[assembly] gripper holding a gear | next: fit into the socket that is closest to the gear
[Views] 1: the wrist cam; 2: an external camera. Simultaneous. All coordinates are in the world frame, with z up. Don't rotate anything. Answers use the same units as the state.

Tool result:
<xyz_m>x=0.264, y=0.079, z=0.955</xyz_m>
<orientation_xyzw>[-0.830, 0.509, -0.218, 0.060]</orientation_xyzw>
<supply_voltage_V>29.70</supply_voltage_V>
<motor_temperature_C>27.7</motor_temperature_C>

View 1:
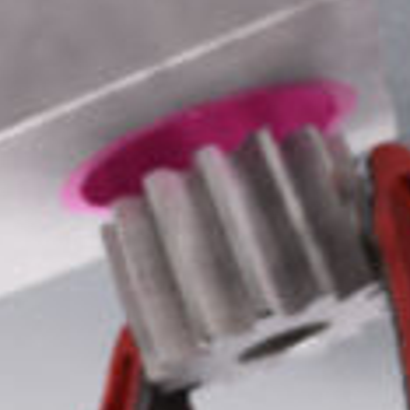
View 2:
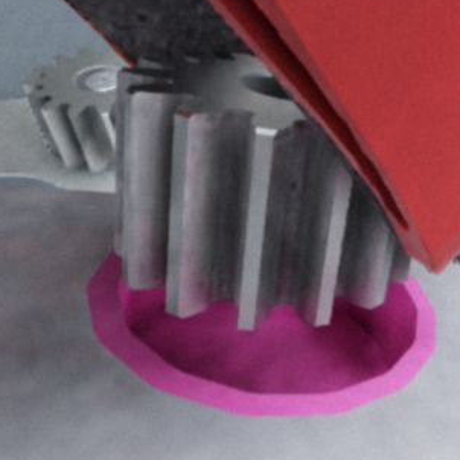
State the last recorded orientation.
[-0.830, 0.509, -0.218, 0.060]
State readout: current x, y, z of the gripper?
x=0.264, y=0.079, z=0.955
